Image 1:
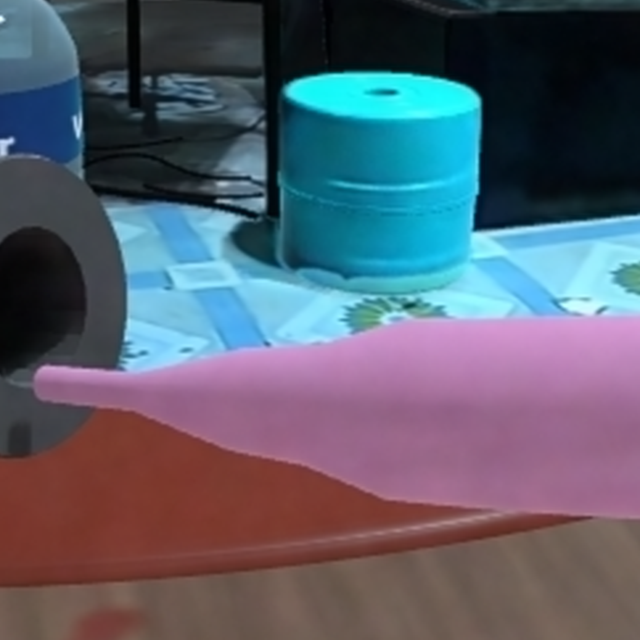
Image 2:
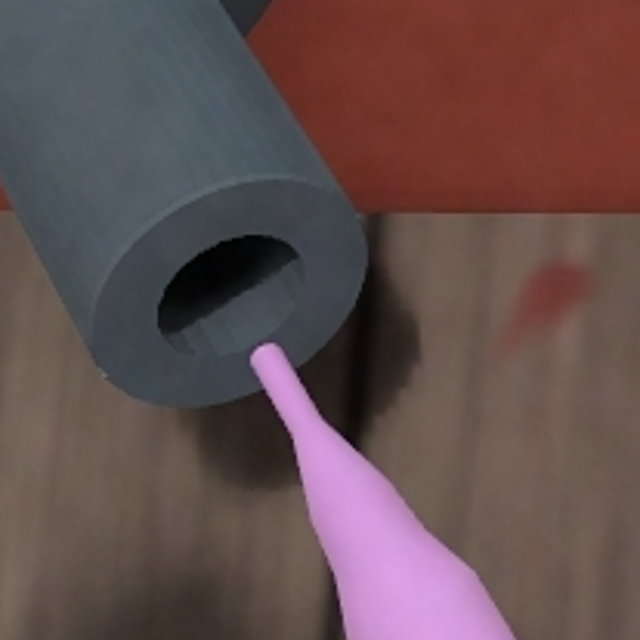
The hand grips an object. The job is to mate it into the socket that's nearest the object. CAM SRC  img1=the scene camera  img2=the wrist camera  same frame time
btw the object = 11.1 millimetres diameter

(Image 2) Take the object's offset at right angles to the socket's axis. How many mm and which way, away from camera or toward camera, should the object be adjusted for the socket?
6.0 mm toward the camera.
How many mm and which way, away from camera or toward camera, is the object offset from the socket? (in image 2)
6.0 mm away from the camera.
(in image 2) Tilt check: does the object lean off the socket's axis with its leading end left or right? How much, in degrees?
Right, 0.4 degrees
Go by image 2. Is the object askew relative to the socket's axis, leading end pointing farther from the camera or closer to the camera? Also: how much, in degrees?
Farther, 0.7 degrees
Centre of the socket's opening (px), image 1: x=34, y=307
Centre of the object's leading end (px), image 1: x=45, y=383
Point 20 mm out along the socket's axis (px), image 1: x=247, y=314
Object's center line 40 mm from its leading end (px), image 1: x=559, y=414
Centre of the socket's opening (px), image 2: x=232, y=297
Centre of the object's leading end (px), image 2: x=266, y=356
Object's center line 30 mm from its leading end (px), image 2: x=413, y=611
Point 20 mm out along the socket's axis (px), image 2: x=329, y=462
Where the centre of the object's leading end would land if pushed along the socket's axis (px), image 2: x=255, y=338
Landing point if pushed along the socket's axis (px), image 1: x=24, y=380
